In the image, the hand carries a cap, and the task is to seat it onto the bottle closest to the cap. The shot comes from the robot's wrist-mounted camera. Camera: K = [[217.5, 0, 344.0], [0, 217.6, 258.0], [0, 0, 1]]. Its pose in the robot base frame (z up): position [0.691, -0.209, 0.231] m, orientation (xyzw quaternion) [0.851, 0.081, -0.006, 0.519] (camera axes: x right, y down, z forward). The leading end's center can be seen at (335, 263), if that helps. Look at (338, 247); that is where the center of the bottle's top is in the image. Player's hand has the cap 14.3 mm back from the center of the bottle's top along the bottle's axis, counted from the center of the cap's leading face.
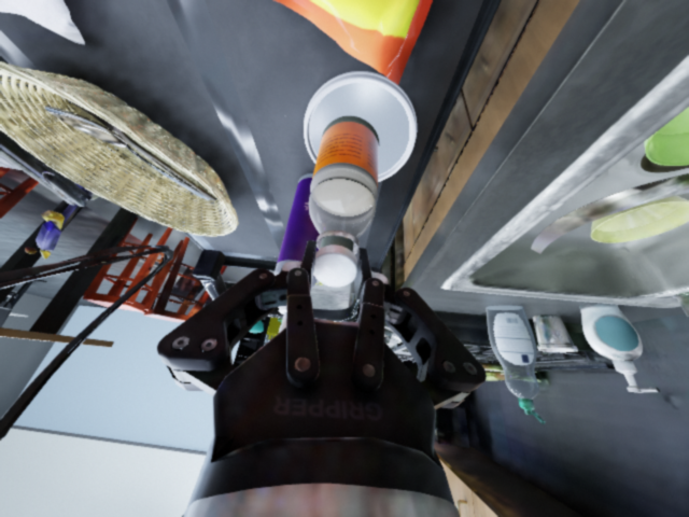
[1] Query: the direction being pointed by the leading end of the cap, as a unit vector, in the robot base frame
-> [0.02, -0.39, -0.92]
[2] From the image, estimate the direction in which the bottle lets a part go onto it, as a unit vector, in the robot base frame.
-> [0.00, 0.00, -1.00]
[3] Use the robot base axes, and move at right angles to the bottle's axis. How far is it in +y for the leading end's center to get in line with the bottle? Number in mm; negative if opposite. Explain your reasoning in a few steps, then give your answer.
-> Move right ≈ 0.5 mm, along [1.00, 0.04, 0.00]
Move away from the camera ≈ 0.2 mm, along [0.04, -1.00, 0.00]
y: 0.5 × 0.04 + 0.2 × -1.0 = -0.2 mm
=> -0.2
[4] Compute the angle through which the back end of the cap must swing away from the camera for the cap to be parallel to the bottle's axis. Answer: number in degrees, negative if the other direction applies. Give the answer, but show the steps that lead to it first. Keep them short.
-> Leading end at (335, 263)
10 mm back along its center line: (334, 272)
If it were straight, that would be at (333, 275)
The difference has a component of 2.1 px toward the camera
At about 0.53 px/mm, that's 2.1 / 0.53 = 4.0 mm
Its back end leans asin(4.0 / 10) = 24° that way, so its leading end points away from the camera
=> 24
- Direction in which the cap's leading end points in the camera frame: [0.05, -0.64, 0.77]
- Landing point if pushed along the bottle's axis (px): (337, 247)
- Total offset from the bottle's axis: 0.5 mm
